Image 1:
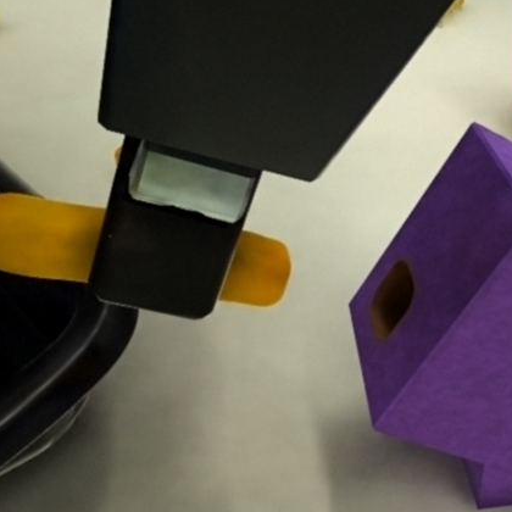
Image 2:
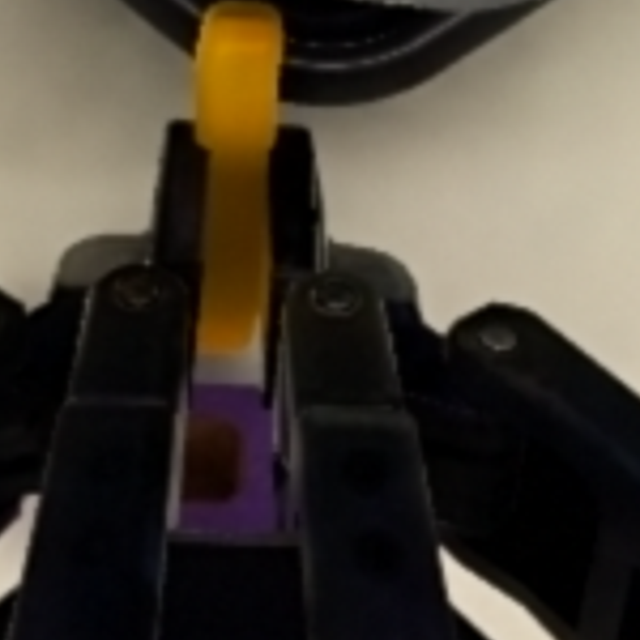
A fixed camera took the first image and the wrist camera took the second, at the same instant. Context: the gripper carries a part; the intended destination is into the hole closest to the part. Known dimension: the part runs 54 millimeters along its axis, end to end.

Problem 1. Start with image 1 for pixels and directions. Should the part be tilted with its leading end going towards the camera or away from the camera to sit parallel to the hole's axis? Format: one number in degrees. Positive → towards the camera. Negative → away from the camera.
-8
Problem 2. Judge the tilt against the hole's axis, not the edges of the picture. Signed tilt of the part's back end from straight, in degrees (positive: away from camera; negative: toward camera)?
+8°
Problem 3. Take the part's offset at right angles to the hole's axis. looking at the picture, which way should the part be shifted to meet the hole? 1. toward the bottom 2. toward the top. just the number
2
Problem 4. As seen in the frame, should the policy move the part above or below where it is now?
Above
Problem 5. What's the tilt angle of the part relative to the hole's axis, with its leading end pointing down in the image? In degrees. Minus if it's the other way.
-12
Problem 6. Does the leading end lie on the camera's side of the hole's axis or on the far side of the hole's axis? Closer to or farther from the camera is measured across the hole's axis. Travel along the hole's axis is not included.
far side
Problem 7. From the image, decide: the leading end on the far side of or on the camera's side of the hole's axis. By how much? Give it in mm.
far side, 4.1 mm
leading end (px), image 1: (287, 274)
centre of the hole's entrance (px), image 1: (391, 299)
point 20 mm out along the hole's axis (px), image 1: (302, 264)
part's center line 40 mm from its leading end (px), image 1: (67, 240)
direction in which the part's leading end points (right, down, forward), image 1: [0.95, 0.16, 0.26]
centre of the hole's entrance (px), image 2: (195, 458)
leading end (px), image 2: (217, 339)
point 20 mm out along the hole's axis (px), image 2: (202, 367)
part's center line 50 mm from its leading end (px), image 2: (241, 32)
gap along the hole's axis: 20.7 mm
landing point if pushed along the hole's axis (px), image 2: (209, 433)
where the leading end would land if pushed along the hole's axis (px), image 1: (378, 309)
